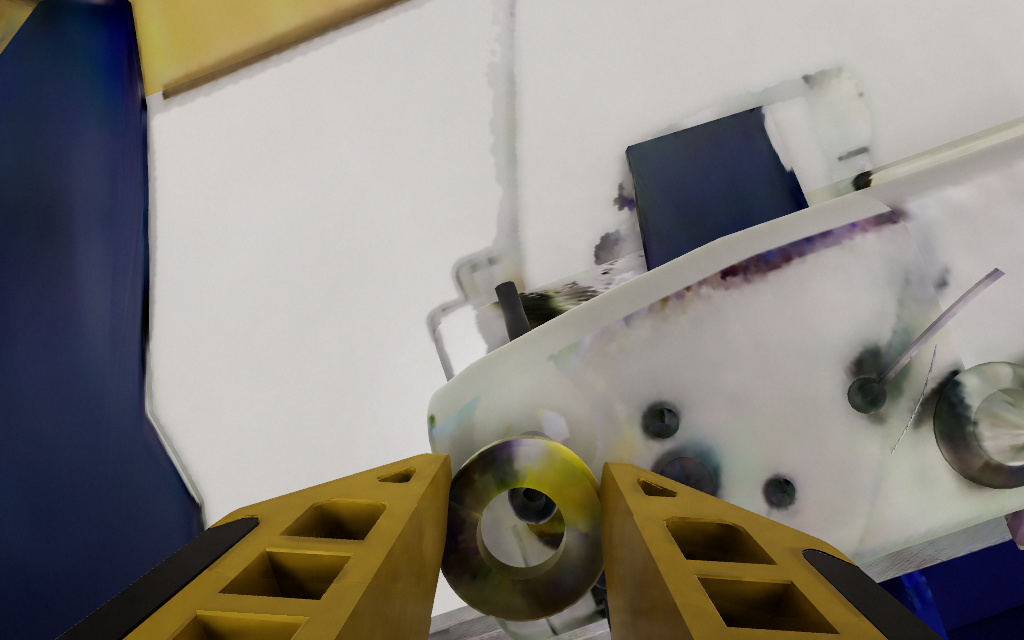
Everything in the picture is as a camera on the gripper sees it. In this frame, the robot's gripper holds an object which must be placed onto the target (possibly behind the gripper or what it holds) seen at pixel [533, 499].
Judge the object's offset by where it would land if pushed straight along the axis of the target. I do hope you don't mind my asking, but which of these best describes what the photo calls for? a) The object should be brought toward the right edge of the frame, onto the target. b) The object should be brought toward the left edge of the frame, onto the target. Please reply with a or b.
a
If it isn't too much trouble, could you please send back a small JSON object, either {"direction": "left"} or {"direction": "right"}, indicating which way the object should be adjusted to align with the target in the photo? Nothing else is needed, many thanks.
{"direction": "right"}
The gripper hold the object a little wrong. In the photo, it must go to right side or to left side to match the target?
Right side
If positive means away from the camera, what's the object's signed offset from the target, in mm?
+4 mm
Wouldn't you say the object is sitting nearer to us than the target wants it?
No
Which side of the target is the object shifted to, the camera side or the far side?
The far side, 4 mm.
